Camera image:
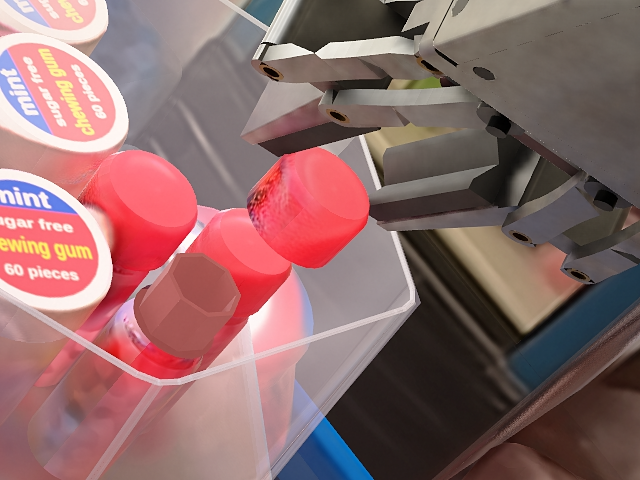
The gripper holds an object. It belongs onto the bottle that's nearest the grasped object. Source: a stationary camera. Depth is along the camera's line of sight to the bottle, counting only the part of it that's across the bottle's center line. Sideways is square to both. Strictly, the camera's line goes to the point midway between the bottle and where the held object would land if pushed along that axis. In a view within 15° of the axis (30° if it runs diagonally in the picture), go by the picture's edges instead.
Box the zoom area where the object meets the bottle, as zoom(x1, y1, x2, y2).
zoom(140, 150, 420, 430)
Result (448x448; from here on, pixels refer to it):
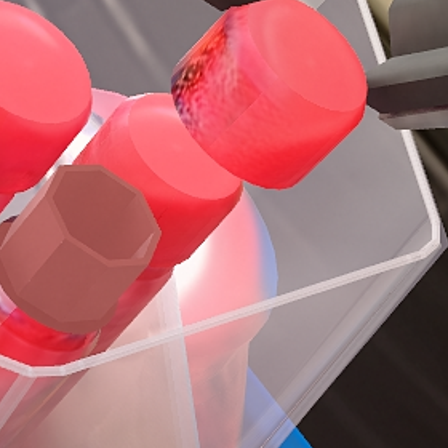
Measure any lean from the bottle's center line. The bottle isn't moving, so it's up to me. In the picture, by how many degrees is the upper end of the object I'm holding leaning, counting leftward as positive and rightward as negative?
-3°
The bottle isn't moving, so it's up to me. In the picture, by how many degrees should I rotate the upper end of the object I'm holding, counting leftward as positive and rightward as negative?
3°
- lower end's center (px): (238, 122)
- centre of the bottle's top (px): (104, 214)
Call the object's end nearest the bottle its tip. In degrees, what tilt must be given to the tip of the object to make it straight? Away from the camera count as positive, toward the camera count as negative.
+4°
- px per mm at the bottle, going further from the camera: 3.6
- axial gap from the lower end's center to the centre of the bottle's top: 32.1 mm
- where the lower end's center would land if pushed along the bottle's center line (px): (142, 232)
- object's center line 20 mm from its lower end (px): (310, 49)
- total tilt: 5°
